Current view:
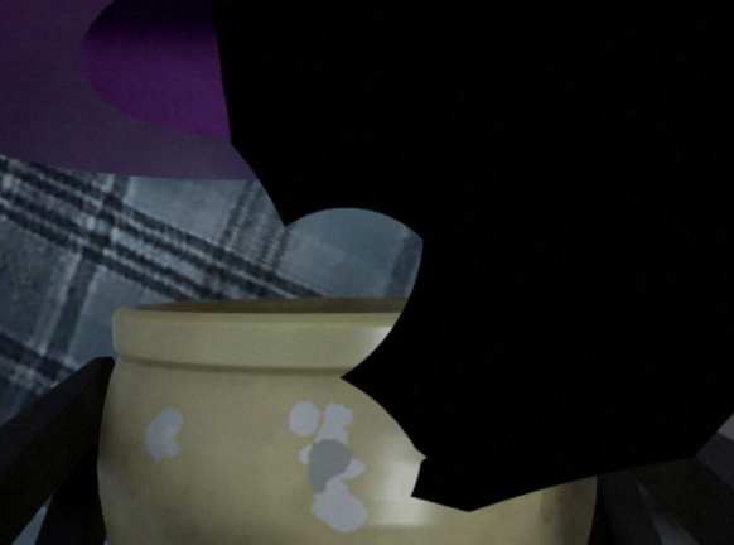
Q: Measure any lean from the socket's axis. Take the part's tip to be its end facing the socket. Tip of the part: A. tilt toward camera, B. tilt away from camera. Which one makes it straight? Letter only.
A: B

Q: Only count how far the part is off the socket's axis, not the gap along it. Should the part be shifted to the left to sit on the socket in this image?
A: No

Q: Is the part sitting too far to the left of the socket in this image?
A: Yes

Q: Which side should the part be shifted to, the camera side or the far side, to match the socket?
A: The camera side, 13.1 mm.

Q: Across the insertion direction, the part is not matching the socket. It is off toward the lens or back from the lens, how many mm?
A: Back from the lens, 13.1 mm.

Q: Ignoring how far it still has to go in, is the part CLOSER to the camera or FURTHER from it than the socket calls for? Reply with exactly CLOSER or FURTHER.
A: FURTHER

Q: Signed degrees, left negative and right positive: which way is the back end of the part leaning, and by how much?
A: -5°

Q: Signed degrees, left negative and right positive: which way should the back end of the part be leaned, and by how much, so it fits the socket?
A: +5°

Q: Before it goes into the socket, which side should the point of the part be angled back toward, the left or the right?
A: It should be angled back toward the left.
